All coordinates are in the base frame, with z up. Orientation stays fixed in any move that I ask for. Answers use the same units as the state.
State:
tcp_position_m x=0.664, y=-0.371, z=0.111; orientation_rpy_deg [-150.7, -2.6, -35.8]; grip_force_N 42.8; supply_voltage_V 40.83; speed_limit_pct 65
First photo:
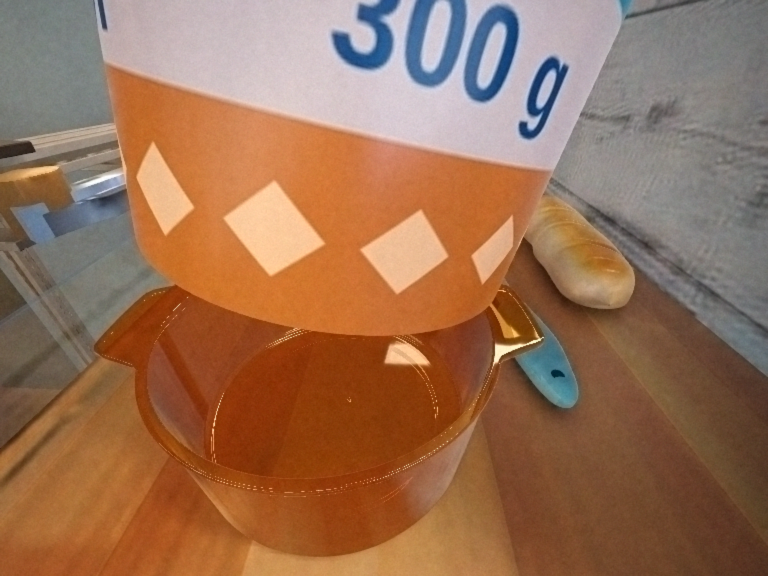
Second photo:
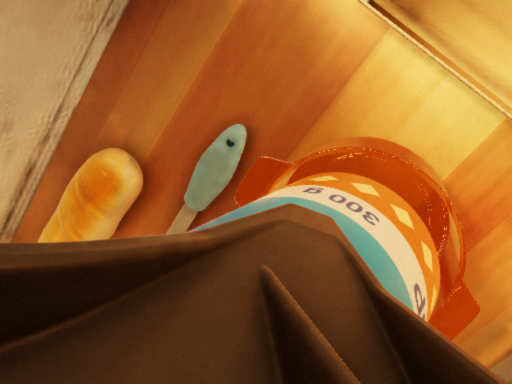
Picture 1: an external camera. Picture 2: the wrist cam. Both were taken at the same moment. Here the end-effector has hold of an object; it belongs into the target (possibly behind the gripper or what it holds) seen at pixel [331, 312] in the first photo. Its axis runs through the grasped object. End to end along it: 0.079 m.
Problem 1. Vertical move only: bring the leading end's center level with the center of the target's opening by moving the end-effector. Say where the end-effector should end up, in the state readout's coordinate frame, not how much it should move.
x=0.664, y=-0.371, z=0.086
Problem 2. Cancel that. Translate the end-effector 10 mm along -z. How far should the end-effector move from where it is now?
x=0.000, y=0.000, z=-0.010
